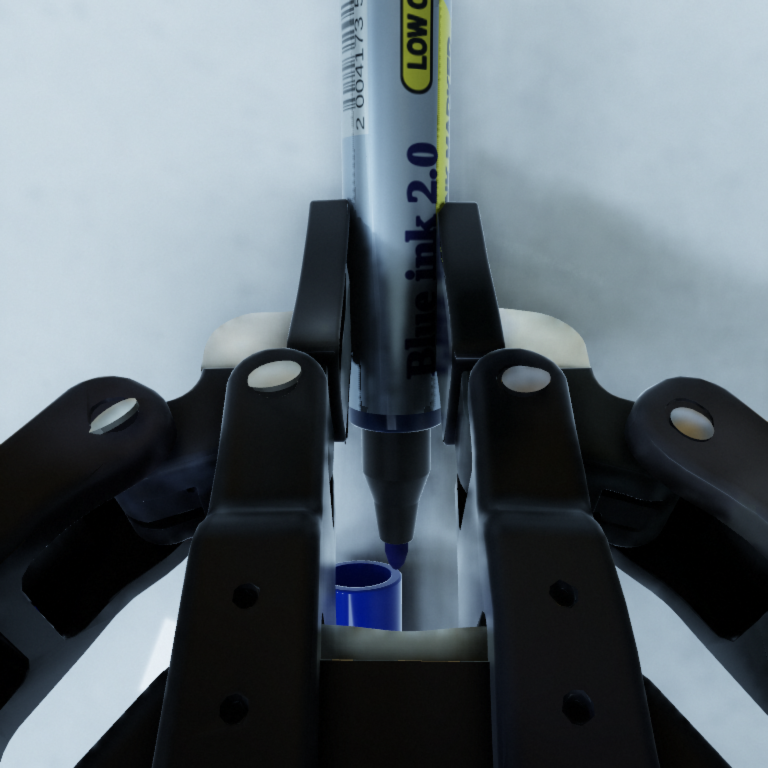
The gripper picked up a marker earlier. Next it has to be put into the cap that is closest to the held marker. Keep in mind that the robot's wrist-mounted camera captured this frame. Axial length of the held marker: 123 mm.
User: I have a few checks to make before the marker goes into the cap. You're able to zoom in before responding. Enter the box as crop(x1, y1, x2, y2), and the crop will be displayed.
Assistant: crop(260, 430, 510, 680)
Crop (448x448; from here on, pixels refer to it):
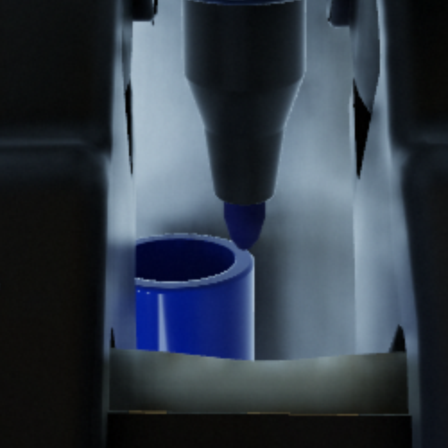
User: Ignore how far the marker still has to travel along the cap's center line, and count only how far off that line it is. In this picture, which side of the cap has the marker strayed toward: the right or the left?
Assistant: It has strayed toward the right.
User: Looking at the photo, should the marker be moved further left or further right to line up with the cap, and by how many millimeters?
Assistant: Further left, 7.7 mm
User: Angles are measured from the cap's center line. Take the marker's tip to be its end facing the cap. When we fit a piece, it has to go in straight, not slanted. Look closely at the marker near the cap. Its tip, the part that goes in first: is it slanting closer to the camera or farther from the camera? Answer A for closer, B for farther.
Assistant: B
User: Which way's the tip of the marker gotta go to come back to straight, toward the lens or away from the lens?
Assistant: Toward
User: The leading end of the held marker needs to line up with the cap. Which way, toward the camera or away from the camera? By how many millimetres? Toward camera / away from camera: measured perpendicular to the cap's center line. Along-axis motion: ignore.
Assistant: 3.6 mm away
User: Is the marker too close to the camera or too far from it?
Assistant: Too close
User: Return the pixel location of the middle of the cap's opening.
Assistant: (175, 259)
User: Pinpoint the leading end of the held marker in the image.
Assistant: (244, 249)
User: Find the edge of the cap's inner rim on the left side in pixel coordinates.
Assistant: (115, 260)
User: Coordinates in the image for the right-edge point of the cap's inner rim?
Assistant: (236, 258)
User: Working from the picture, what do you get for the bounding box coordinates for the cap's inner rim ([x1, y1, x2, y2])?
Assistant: [115, 239, 235, 281]
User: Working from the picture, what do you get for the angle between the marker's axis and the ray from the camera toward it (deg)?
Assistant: 61
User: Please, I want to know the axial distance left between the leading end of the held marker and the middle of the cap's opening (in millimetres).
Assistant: 2.3
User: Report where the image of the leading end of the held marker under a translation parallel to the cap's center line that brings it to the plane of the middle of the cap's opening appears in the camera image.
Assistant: (244, 269)
